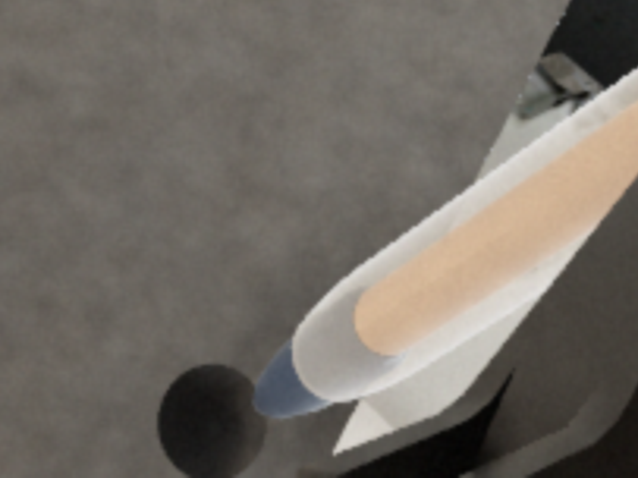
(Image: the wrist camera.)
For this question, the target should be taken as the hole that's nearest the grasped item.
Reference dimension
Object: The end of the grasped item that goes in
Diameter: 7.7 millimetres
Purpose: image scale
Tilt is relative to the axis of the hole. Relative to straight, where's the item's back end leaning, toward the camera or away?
It's leaning away from the camera.
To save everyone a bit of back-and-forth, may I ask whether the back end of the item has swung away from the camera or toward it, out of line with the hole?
Away
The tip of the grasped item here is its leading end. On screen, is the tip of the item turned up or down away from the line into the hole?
down
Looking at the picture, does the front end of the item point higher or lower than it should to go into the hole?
lower
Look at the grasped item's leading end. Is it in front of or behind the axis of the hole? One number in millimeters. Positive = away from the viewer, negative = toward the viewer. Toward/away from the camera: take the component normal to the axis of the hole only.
-0.3
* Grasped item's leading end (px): (263, 403)
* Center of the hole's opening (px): (212, 422)
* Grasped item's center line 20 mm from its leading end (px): (395, 314)
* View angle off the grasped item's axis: 30°
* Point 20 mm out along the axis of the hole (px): (321, 378)
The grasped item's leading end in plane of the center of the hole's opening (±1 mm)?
No
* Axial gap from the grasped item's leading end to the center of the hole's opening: 10.3 mm
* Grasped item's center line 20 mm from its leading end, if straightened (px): (382, 355)
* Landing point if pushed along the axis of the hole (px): (209, 424)
